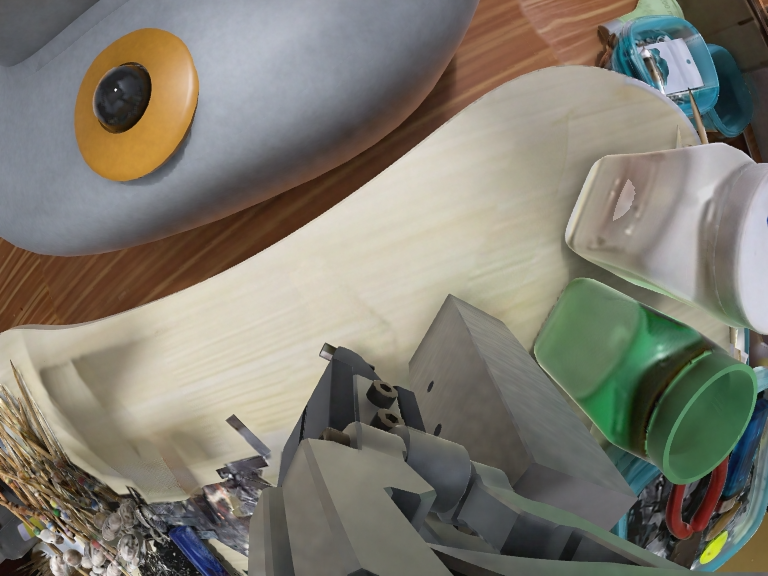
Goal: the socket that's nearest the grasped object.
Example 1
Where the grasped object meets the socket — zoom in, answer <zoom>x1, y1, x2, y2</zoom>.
<zoom>270, 250, 510, 490</zoom>
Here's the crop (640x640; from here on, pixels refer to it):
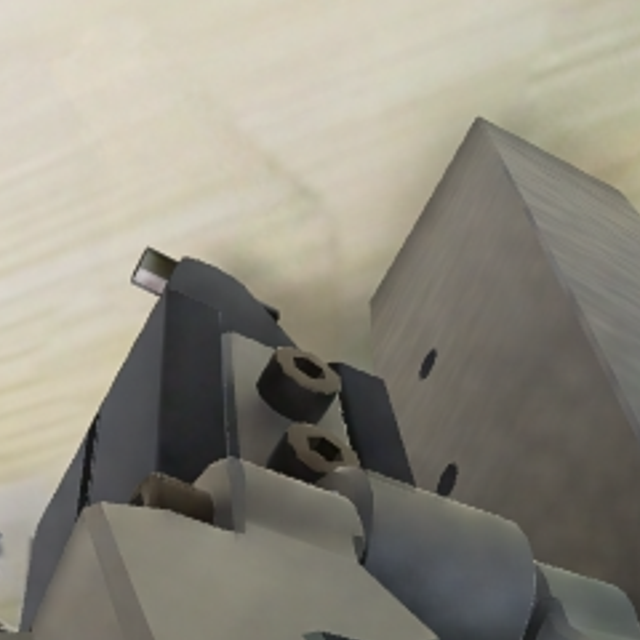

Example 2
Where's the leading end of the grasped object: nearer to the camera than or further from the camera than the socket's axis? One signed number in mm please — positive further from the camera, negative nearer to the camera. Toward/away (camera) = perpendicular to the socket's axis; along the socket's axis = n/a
-4.0

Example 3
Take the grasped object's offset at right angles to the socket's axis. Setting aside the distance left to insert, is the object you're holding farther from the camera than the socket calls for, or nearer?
Nearer

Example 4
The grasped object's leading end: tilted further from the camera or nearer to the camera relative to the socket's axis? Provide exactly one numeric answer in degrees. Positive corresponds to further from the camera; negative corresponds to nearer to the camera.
+4
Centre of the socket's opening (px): (446, 482)
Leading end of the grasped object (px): (270, 328)
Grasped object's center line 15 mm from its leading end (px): (150, 270)
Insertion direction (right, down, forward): [0.89, 0.45, 0.07]
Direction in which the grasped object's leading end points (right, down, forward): [0.88, 0.46, 0.14]
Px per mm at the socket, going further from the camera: 2.8
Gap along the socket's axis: 28.0 mm
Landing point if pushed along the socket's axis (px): (484, 428)
